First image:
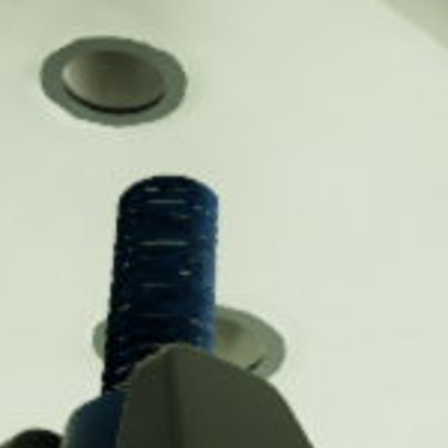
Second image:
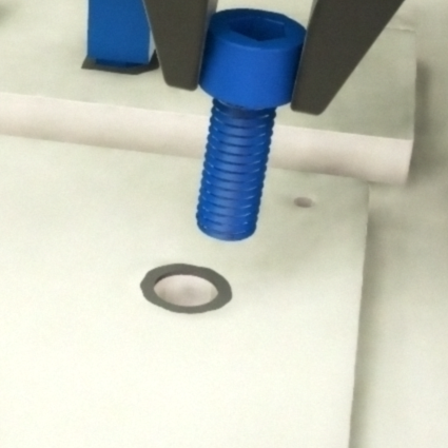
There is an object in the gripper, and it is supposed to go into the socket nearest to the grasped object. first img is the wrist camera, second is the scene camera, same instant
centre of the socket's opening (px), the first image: (114, 83)
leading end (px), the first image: (168, 202)
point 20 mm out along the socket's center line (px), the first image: (87, 282)
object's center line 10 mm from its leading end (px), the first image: (161, 308)
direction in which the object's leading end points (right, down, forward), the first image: [0.00, -0.75, 0.66]
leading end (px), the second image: (225, 225)
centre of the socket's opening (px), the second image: (186, 288)
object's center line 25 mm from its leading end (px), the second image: (253, 50)
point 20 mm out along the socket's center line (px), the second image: (195, 162)
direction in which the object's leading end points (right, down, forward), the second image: [-0.09, 0.82, 0.56]
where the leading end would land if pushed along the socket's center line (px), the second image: (217, 305)
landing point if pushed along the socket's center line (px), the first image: (180, 77)
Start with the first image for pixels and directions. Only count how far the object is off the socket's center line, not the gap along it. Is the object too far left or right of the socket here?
right
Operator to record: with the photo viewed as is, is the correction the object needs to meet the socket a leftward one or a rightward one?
Leftward
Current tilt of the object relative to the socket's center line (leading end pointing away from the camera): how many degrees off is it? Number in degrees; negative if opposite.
3
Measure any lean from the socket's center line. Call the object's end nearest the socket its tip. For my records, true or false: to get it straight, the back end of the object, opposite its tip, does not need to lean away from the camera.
False
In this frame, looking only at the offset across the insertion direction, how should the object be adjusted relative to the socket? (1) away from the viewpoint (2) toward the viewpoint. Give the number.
1
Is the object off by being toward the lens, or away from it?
Toward the lens, 2.0 mm.
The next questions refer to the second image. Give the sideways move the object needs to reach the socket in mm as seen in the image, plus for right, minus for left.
-4.6 mm
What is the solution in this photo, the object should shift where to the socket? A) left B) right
A
